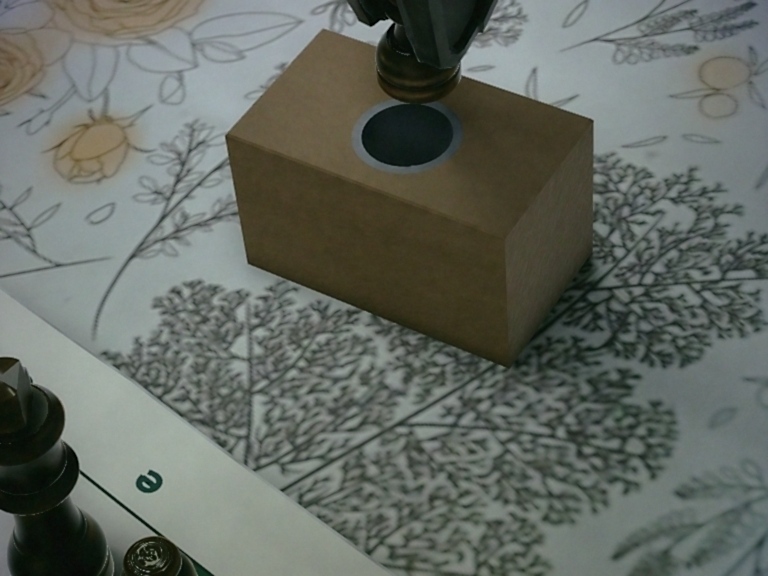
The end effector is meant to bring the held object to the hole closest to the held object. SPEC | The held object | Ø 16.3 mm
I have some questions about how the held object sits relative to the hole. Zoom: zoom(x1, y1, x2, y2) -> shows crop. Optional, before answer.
zoom(320, 0, 500, 180)
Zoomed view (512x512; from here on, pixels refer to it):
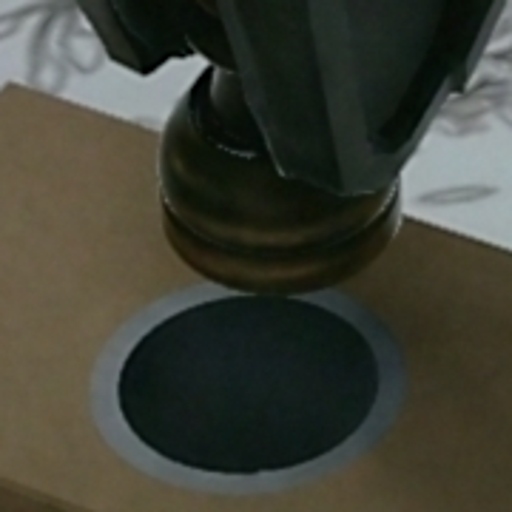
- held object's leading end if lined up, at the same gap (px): (240, 287)
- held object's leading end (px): (280, 209)
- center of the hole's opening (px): (248, 383)
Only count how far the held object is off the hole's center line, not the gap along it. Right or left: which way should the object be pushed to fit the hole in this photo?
It should be pushed to the left.
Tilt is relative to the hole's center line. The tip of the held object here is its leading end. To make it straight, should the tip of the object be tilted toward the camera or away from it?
The tip should be tilted 5° toward the camera.
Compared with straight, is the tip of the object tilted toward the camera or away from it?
The tip is tilted 5° away from the camera.
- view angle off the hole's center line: 47°
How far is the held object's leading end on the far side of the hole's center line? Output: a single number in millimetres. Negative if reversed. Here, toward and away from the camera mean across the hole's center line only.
7.5
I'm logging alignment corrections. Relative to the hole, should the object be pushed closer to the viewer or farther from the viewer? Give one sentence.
It should be pushed closer to the viewer.
